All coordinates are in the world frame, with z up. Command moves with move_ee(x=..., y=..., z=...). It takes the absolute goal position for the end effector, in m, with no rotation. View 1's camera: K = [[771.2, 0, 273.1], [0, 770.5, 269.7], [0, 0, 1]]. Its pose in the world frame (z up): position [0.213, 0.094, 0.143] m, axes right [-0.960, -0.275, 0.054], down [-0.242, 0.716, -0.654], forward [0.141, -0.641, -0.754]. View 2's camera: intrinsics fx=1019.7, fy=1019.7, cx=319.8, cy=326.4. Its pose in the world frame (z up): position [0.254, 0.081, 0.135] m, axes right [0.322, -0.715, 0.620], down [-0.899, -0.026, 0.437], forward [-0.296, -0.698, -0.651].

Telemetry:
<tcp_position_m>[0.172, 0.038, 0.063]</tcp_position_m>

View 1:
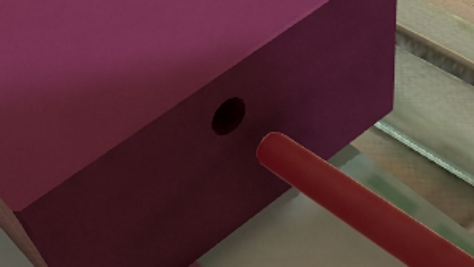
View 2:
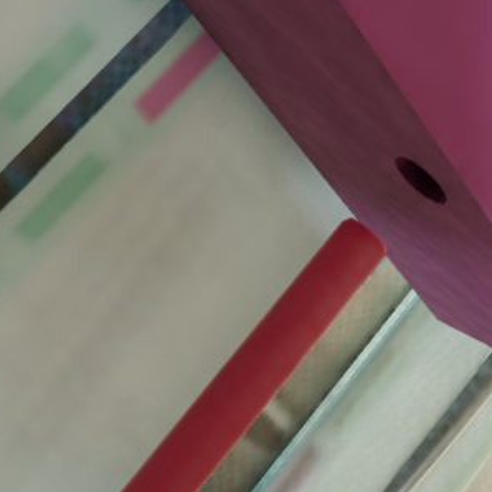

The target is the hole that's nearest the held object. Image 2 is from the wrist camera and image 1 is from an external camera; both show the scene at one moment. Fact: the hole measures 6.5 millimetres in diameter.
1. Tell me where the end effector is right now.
[0.172, 0.038, 0.063]

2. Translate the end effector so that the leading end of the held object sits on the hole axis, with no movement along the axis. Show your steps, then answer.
Now at [0.172, 0.038, 0.063]
Move by [0.001, 0.002, 0.002]
x: 0.172 + 0.001 = 0.173
y: 0.038 + 0.002 = 0.040
z: 0.063 + 0.002 = 0.065
Answer: move_ee(x=0.173, y=0.040, z=0.065)
